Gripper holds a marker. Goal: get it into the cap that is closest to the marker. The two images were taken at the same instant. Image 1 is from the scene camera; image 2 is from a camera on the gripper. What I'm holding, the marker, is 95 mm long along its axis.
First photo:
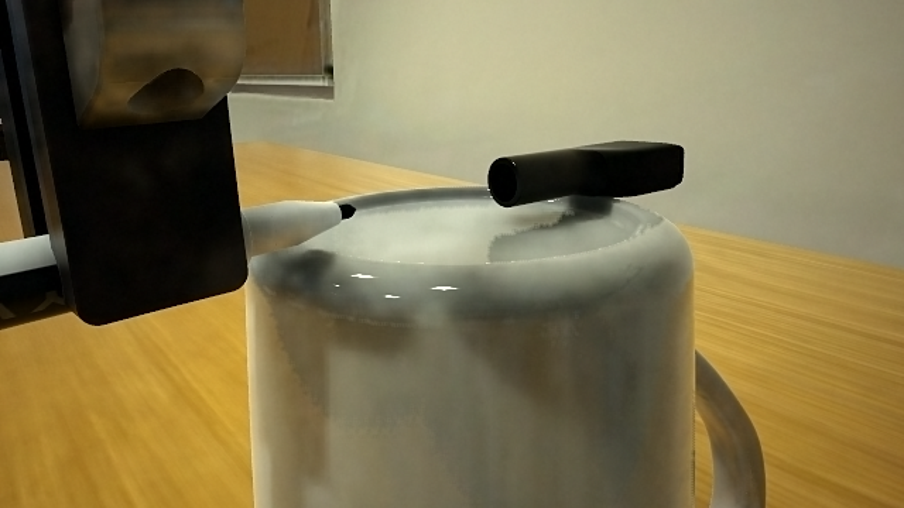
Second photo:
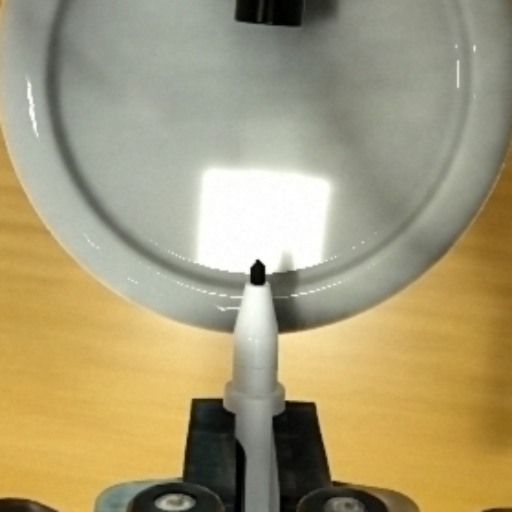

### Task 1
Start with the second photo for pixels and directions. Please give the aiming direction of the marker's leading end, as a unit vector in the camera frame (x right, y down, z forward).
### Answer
[0.02, -0.95, -0.32]
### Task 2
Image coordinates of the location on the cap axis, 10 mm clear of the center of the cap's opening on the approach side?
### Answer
[261, 95]
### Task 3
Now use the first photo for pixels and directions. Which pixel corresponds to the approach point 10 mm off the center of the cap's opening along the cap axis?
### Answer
[463, 189]
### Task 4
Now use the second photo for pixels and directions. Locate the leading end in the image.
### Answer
[258, 257]
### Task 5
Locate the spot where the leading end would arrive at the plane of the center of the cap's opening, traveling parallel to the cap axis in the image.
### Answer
[280, 25]
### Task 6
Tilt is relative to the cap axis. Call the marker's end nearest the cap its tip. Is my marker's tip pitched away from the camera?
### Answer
No.
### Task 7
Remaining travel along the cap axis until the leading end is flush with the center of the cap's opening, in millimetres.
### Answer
34.1 mm
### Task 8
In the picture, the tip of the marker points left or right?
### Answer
left
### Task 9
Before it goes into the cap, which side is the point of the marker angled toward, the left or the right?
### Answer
It's angled toward the left.
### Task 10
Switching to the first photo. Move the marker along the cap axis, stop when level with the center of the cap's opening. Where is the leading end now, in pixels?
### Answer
[509, 183]
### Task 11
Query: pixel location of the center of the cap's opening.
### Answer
[503, 182]
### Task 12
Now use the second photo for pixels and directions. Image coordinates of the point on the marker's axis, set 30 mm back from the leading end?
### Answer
[253, 438]
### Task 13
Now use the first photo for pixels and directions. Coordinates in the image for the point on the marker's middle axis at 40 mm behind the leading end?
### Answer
[99, 264]
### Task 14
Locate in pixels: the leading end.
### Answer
[356, 209]
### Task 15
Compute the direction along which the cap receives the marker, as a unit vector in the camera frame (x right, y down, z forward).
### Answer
[0.78, -0.18, 0.60]
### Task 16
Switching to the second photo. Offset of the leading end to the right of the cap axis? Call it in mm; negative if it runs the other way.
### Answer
1.7
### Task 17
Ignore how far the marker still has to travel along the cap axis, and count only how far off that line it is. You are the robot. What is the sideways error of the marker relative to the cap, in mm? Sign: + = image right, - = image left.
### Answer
+1.7 mm
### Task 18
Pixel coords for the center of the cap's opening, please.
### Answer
[268, 24]
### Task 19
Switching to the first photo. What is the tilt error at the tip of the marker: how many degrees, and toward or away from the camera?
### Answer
3° away from the camera
